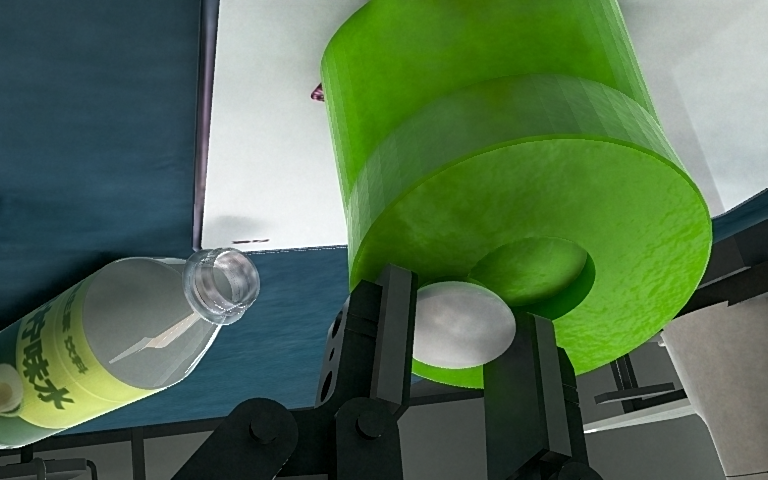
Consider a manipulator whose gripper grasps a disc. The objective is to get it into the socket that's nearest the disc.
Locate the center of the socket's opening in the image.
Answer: (529, 284)
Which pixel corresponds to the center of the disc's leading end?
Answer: (453, 303)
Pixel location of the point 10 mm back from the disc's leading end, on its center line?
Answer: (453, 335)
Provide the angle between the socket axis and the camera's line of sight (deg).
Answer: 49
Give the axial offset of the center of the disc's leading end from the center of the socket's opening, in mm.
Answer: 1.9
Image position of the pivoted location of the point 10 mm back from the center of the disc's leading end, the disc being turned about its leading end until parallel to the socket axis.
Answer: (459, 335)
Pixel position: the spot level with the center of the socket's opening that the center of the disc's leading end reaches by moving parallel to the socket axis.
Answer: (452, 297)
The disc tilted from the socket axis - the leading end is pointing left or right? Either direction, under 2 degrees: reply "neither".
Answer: right
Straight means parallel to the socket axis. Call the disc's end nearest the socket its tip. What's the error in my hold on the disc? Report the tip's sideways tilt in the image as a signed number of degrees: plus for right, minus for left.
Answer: 8°
